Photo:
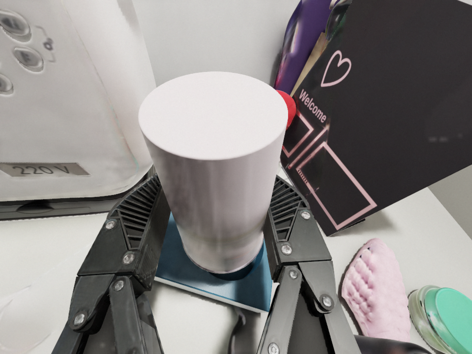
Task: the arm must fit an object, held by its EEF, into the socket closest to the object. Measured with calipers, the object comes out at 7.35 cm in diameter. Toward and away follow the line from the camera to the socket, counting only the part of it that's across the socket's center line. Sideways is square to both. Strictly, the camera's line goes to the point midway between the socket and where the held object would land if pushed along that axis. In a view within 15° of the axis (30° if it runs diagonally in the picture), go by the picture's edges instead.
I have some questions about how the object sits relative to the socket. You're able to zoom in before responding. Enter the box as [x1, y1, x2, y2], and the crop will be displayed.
[70, 74, 350, 354]
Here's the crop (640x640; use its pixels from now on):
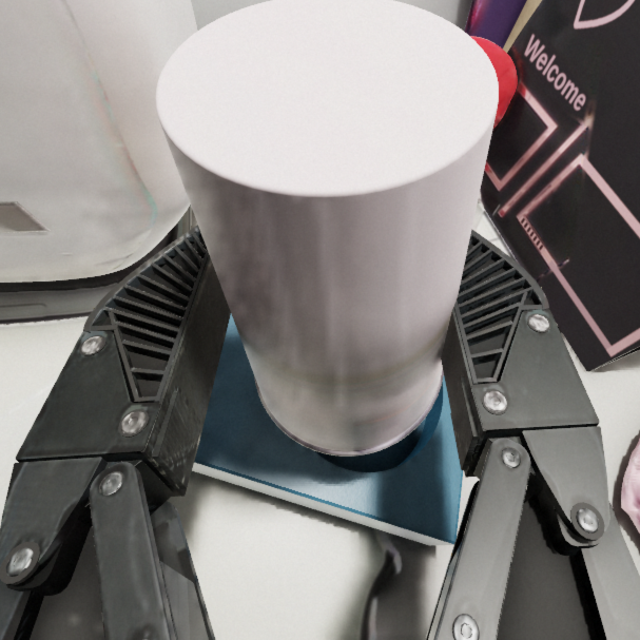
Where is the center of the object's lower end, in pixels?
(349, 351)
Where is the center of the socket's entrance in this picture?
(366, 379)
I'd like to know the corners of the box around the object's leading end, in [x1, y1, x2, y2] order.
[255, 270, 443, 457]
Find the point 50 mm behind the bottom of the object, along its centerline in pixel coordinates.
(344, 285)
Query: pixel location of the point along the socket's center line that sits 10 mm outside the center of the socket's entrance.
(370, 372)
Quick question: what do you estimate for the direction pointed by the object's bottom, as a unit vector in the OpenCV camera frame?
[-0.02, 0.60, 0.80]
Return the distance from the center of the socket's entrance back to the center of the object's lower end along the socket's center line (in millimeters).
36.3 mm
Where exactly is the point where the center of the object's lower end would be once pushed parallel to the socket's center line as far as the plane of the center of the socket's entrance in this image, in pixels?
(335, 380)
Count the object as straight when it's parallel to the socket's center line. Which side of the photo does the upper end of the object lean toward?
The left.
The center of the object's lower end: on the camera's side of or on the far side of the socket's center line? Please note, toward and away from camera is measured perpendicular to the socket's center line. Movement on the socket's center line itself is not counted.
camera's side
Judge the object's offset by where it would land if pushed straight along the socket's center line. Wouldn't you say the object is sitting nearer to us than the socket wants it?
Yes
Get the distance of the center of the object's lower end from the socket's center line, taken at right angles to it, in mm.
14.3 mm
